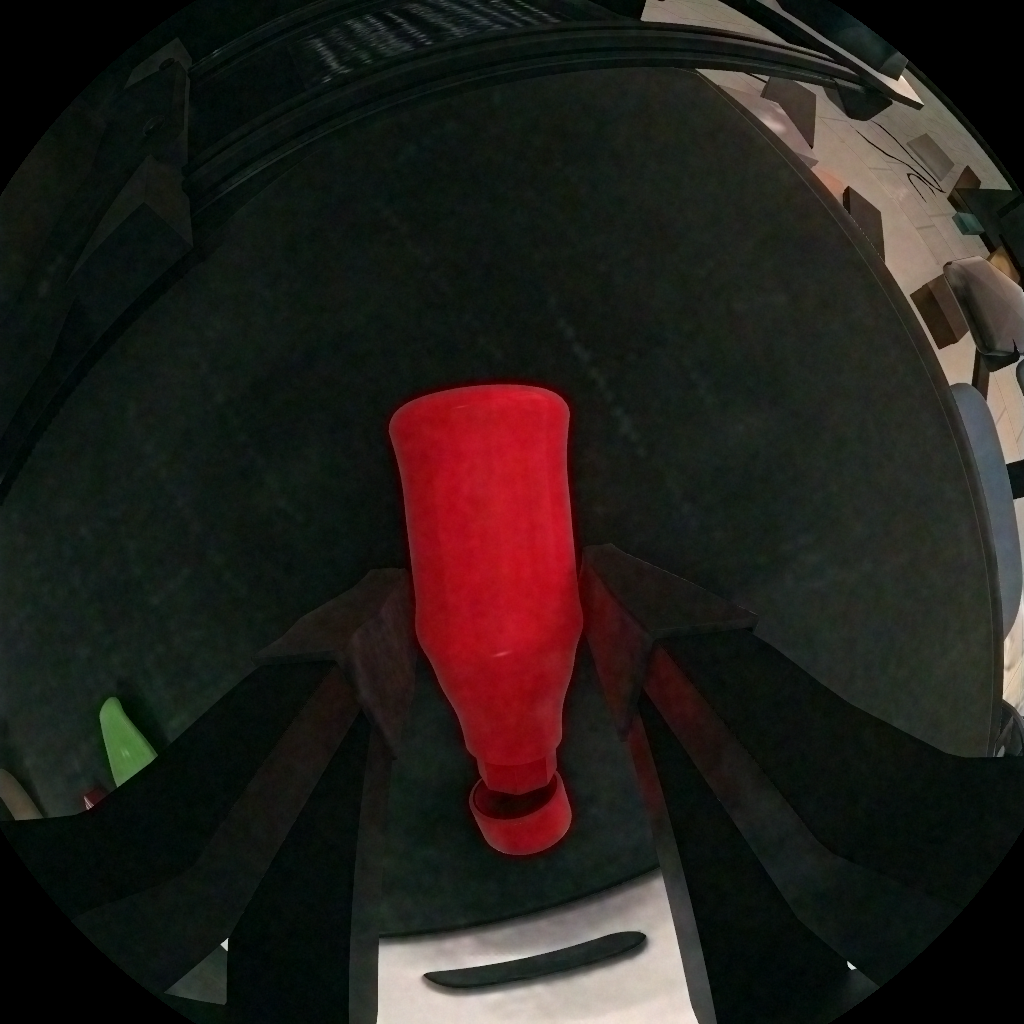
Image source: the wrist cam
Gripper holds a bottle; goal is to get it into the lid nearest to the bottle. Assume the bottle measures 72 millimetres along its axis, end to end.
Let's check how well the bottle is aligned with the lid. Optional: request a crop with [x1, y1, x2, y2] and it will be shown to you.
[370, 490, 700, 820]
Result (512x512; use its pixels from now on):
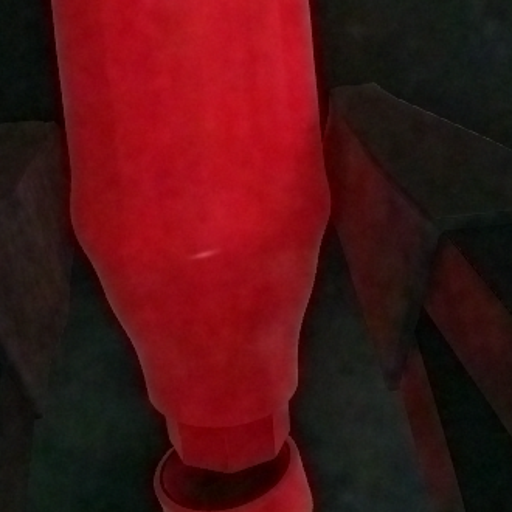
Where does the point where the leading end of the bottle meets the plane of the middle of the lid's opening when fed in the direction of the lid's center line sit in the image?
[239, 462]
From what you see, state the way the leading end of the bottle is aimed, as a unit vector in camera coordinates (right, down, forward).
[0.10, 0.99, 0.06]
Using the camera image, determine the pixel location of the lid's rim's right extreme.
[284, 444]
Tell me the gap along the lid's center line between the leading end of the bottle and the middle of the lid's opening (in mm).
5
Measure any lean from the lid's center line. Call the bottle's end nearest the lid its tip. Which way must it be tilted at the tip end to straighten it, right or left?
right
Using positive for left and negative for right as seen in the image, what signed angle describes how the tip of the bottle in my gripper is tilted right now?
9°
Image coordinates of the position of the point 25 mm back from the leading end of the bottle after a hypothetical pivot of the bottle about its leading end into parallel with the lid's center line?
[176, 278]
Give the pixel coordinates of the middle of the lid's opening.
[224, 464]
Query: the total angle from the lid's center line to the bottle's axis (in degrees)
9
